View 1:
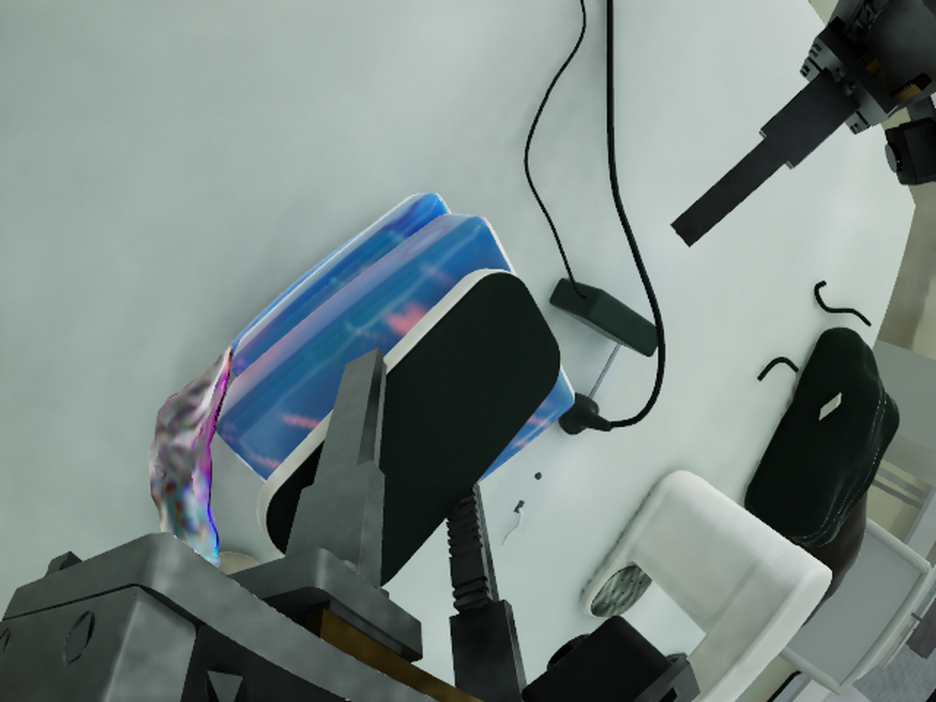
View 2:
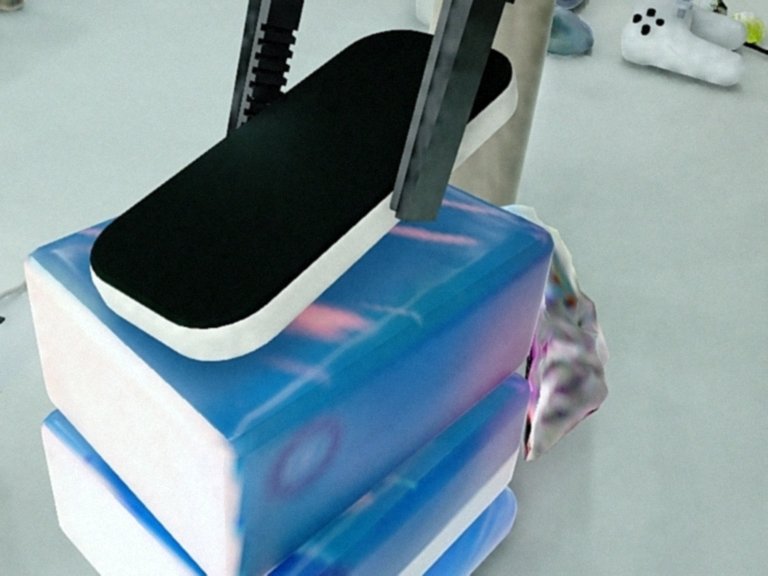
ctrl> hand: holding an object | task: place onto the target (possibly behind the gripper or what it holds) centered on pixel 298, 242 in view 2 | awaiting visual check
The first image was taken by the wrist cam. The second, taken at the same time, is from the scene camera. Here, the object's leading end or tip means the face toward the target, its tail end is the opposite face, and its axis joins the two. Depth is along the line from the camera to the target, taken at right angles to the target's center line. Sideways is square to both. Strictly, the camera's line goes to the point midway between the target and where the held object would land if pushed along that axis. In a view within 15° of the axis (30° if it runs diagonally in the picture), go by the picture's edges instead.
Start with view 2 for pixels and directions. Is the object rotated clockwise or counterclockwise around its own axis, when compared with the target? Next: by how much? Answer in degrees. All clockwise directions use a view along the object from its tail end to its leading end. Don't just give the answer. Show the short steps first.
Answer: Across its leading end, its midline runs from [149, 337] to [459, 74]
Matched to the target, that would run from [148, 336] to [460, 75]
So it's rolled about 0°
Final answer: 0°
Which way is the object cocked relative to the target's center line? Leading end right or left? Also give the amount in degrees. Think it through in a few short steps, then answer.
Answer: Leading end at [324, 189]
10 mm back along its center line: [315, 160]
If it were straight, that would be at [326, 156]
The difference has a component of 10.2 px left
At about 3.72 px/mm, that's 10.2 / 3.72 = 2.7 mm
Its tail end leans asin(2.7 / 10) = 16° that way, so its leading end points right
Final answer: Right, 16°
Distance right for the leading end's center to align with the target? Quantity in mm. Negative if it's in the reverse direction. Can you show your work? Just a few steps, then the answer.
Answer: Leading end at [324, 189], target at [298, 242]
Gap along the axis ≈ 20.2 mm
Pushed straight on, it lands at [320, 251]
Its miss has a component of 22.5 px right
Scale that way ≈ 3.44 px/mm
Offset = 22.5 / 3.44 = 6.5 mm
Final answer: -6.5
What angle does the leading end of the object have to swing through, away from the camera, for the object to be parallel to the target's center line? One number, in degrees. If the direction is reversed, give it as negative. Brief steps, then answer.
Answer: Leading end at [324, 189]
10 mm back along its center line: [315, 160]
If it were straight, that would be at [326, 156]
The difference has a component of 2.4 px towards the camera
At about 1.67 px/mm, that's 2.4 / 1.67 = 1.4 mm
Its tail end leans asin(1.4 / 10) = 8° that way, so its leading end points away from the camera
Final answer: -8
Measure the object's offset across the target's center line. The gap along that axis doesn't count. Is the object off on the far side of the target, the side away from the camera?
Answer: No
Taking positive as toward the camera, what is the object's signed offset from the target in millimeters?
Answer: +4.0 mm
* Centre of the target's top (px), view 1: [417, 415]
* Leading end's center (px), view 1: [415, 426]
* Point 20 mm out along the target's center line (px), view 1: [430, 437]
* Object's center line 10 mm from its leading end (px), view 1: [430, 434]
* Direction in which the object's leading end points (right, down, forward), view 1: [-0.59, -0.16, 0.79]
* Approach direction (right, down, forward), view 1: [-0.33, -0.28, 0.90]
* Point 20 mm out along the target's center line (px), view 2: [301, 182]
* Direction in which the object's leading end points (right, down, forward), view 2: [0.18, 0.71, 0.68]
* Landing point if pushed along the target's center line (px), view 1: [403, 405]
